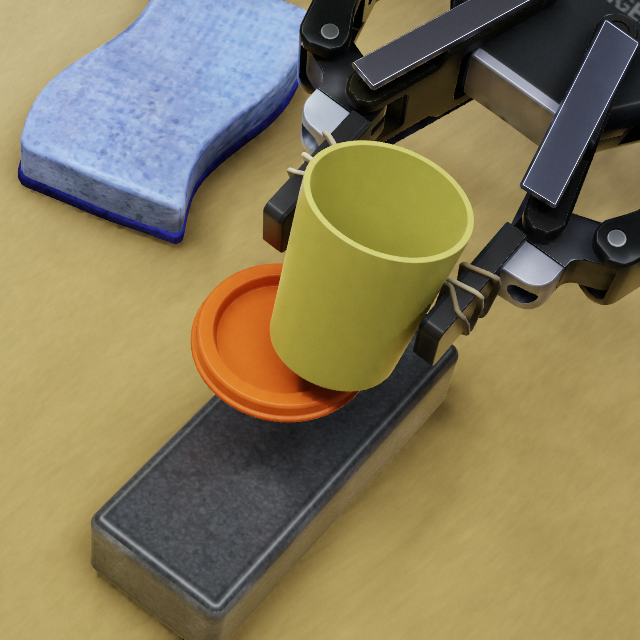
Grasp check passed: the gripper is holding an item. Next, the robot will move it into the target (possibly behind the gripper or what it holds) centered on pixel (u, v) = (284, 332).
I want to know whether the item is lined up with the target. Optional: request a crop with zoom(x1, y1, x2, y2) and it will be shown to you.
zoom(80, 80, 470, 470)
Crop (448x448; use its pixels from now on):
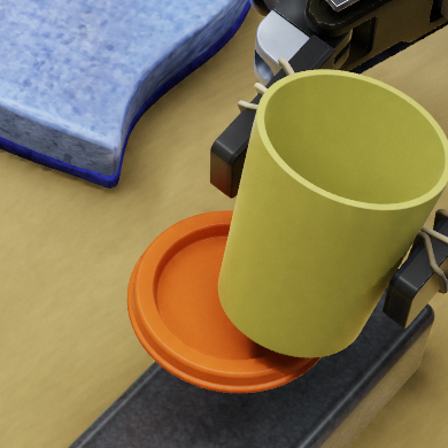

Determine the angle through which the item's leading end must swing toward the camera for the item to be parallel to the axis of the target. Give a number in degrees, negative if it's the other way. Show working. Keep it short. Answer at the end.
Leading end at x=290, y=302
50 mm back along its center line: x=350, y=149
If it were straight, that would be at x=318, y=174
The difference has a component of 34.4 px away from the camera
At about 3.56 px/mm, that's 34.4 / 3.56 = 9.7 mm
Its upper end leans asin(9.7 / 50) = 11° that way, so its leading end points toward the camera
Answer: -11

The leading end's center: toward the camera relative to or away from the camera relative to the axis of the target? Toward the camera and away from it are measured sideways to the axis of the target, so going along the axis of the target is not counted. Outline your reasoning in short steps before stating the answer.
Leading end at x=290, y=302, target at x=235, y=289
Gap along the axis ≈ 7.8 mm
Pushed straight in, it lands at x=286, y=320
Its miss has a component of 19.9 px toward the camera
Scale that way ≈ 3.41 px/mm
Offset = 19.9 / 3.41 = 5.8 mm
Answer: toward

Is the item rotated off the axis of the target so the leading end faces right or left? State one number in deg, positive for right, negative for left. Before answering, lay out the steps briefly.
Leading end at x=290, y=302
50 mm back along its center line: x=350, y=149
If it were straight, that would be at x=318, y=174
The difference has a component of 27.8 px right
At about 4.56 px/mm, that's 27.8 / 4.56 = 6.1 mm
Its upper end leans asin(6.1 / 50) = 7° that way, so its leading end points left
Answer: -7

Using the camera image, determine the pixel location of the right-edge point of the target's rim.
x=315, y=305

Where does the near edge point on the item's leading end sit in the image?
x=282, y=356

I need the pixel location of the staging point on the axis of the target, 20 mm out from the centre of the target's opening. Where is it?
x=243, y=242

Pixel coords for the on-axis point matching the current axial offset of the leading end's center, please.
x=238, y=271
